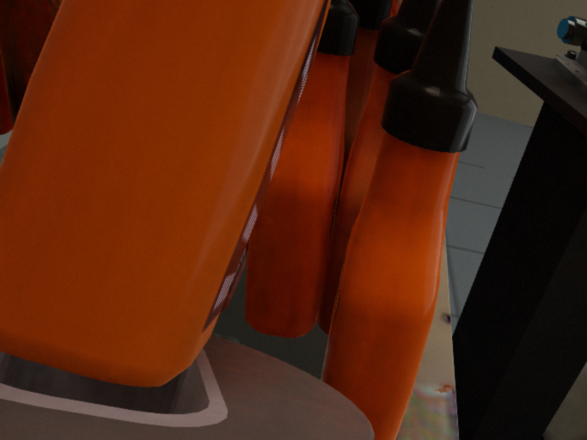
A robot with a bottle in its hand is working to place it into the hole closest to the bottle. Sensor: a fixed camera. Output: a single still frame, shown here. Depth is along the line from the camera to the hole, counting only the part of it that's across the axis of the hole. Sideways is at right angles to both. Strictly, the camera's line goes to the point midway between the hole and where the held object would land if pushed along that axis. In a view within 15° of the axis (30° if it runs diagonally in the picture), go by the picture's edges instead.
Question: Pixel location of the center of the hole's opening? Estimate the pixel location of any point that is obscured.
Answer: [106, 352]
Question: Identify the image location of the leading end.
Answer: [105, 341]
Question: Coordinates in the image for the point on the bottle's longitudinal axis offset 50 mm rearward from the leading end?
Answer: [203, 76]
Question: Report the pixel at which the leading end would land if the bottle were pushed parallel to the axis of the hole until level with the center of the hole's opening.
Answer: [102, 351]
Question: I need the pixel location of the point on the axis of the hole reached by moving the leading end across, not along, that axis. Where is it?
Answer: [109, 342]
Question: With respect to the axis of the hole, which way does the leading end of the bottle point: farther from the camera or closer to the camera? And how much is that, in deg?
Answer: closer, 1°
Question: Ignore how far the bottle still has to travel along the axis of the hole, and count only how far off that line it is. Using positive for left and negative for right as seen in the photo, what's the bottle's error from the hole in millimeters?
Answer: +0.7 mm
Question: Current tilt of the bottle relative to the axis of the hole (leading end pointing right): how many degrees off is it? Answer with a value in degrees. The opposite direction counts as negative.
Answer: -3
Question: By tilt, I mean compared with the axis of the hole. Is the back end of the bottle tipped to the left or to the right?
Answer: right
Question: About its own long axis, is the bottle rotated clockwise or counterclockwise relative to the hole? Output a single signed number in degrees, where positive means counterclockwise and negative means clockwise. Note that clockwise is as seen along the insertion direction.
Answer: -11
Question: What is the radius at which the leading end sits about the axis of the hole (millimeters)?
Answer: 0.7 mm
